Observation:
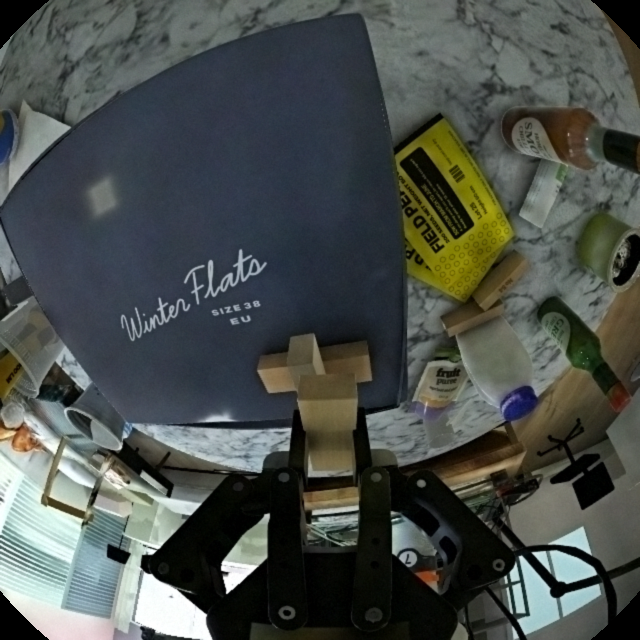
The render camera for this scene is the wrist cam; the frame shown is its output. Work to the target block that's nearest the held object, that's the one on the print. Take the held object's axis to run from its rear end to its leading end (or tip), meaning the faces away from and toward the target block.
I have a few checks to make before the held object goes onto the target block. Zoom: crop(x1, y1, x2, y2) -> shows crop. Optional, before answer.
crop(210, 260, 430, 480)
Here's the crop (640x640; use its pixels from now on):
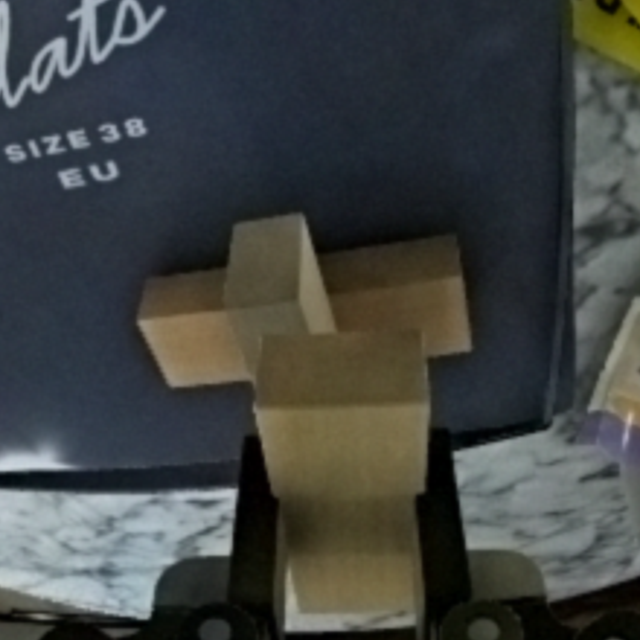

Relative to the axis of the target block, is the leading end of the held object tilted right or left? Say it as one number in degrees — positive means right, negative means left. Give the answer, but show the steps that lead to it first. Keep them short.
Leading end at (350, 464)
10 mm back along its center line: (351, 510)
If it were straight, that would be at (351, 509)
The difference has a component of 0.2 px right
At about 5.58 px/mm, that's 0.2 / 5.58 = 0.0 mm
Its rear end leans asin(0.0 / 10) = 0° that way
=> 0

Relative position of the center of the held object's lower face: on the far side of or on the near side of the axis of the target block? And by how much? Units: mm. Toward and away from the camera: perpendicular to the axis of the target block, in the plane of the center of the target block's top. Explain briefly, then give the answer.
Leading end at (350, 464), target block at (305, 427)
Gap along the axis ≈ 17.8 mm
Pushed straight on, it lands at (349, 391)
Its miss has a component of 35.5 px to the near side
Scale that way ≈ 2.95 px/mm
Offset = 35.5 / 2.95 = 12.0 mm
=> 12.0 mm to the near side

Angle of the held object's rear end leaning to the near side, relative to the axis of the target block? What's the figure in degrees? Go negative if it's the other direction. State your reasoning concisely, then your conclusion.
Leading end at (350, 464)
10 mm back along its center line: (351, 510)
If it were straight, that would be at (351, 509)
The difference has a component of 0.5 px to the far side
At about 2.82 px/mm, that's 0.5 / 2.82 = 0.2 mm
Its rear end leans asin(0.2 / 10) = 1° that way, so its leading end points to the near side
=> -1

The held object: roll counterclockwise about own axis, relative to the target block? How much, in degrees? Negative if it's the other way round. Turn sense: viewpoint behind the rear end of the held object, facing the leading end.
-8

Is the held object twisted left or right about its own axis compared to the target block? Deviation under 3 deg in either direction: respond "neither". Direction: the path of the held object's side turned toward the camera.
Right

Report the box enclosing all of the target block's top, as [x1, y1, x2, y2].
[228, 303, 365, 516]
